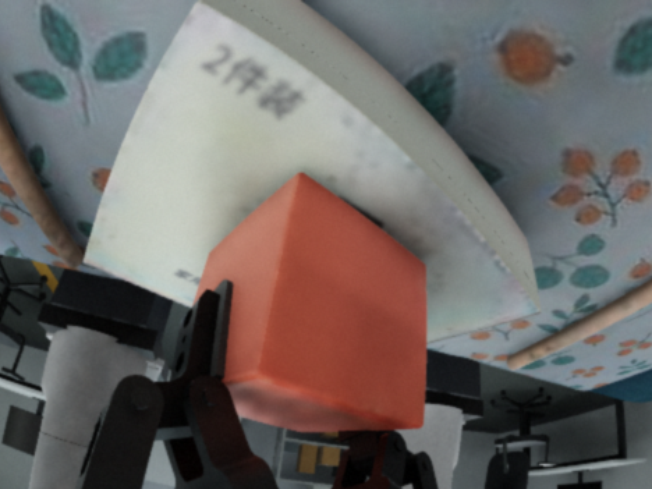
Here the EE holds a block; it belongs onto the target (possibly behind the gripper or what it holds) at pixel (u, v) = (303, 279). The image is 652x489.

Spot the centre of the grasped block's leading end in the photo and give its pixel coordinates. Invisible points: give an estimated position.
[313, 254]
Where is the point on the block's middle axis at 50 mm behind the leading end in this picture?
[295, 367]
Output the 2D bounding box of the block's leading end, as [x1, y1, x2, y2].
[208, 167, 427, 307]
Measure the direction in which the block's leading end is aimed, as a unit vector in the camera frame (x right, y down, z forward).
[0.15, -0.91, 0.38]
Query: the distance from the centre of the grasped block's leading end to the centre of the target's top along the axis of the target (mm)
1.0 mm
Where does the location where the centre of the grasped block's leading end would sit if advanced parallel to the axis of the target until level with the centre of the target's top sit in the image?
[313, 252]
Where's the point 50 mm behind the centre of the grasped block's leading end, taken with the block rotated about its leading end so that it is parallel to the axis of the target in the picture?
[297, 367]
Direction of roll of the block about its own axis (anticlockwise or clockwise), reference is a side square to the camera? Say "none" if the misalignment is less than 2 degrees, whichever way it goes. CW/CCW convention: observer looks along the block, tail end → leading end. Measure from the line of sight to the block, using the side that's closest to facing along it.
Clockwise
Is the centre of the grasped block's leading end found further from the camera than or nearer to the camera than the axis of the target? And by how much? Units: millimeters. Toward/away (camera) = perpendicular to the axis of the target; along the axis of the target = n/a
Nearer, 23.3 mm
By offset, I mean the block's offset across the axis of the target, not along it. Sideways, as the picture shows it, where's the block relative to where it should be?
Too far right
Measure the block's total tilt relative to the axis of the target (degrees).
1 degree
